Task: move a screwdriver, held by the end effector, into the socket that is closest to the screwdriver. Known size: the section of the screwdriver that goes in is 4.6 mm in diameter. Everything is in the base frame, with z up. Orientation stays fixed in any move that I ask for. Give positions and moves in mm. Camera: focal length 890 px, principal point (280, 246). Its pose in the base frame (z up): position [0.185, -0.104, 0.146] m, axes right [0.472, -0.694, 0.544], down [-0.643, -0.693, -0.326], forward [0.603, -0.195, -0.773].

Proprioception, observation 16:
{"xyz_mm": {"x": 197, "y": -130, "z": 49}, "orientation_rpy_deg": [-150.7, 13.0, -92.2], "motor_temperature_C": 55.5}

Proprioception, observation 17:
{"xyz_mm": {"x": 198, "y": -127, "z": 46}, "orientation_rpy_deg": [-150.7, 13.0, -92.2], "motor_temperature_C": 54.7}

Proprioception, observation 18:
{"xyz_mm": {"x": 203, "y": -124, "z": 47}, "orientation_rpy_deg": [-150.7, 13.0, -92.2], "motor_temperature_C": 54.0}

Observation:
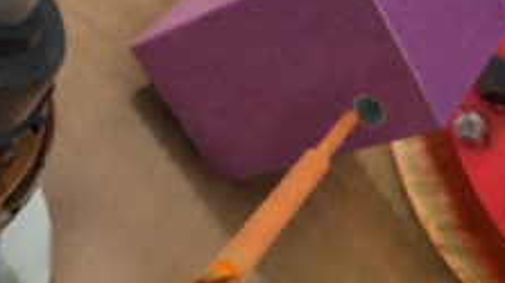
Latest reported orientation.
[-150.7, 13.0, -92.2]
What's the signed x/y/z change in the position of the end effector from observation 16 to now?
{"x": 6, "y": 6, "z": -2}
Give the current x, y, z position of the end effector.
{"x": 203, "y": -124, "z": 47}
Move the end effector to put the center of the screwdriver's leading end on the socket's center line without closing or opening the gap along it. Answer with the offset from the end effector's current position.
{"x": 0, "y": -2, "z": 0}
